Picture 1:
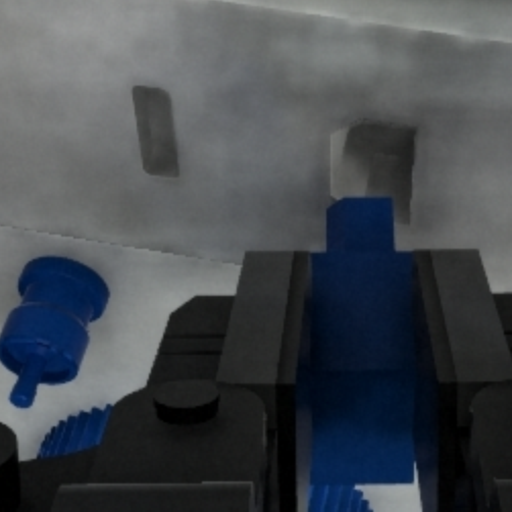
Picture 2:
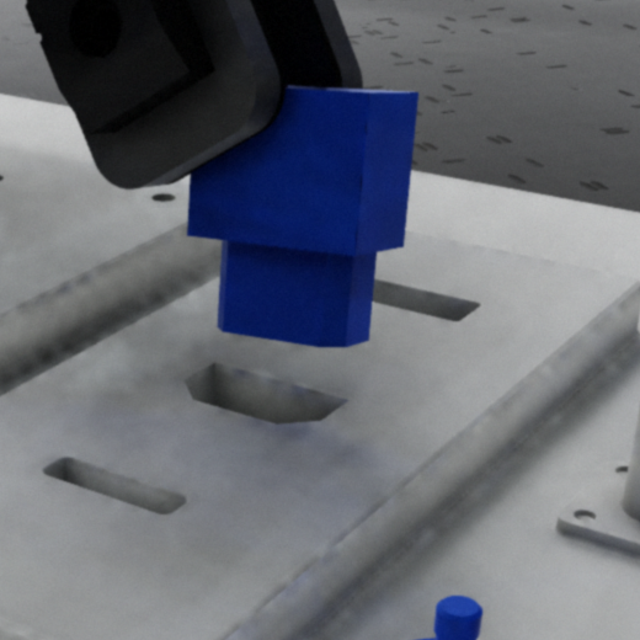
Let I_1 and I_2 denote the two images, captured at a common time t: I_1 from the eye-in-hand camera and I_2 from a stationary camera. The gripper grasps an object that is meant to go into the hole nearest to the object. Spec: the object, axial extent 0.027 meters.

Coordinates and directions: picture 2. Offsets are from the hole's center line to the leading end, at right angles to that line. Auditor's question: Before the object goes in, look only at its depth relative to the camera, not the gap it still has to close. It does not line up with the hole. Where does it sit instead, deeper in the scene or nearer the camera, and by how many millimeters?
Nearer the camera, 2 mm
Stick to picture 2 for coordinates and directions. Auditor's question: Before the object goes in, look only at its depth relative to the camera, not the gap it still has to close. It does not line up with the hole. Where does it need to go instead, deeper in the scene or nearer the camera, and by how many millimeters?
Deeper in the scene, 2 mm
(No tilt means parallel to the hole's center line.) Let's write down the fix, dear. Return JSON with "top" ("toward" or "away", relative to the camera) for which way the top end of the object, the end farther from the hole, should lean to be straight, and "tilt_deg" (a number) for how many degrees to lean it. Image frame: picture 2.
{"top": "toward", "tilt_deg": 12.7}
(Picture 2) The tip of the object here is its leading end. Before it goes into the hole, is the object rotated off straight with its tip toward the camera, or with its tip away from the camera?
It's rotated with its tip toward the camera.
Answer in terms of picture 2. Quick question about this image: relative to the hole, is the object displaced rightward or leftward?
It's displaced rightward.
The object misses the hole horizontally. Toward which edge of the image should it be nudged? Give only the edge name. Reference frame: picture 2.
left
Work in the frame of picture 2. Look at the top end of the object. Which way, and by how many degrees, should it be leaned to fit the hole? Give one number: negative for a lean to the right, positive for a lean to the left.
+1.6°
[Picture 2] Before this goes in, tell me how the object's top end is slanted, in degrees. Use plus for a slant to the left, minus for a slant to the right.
-1.6°
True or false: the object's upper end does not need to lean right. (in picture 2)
true
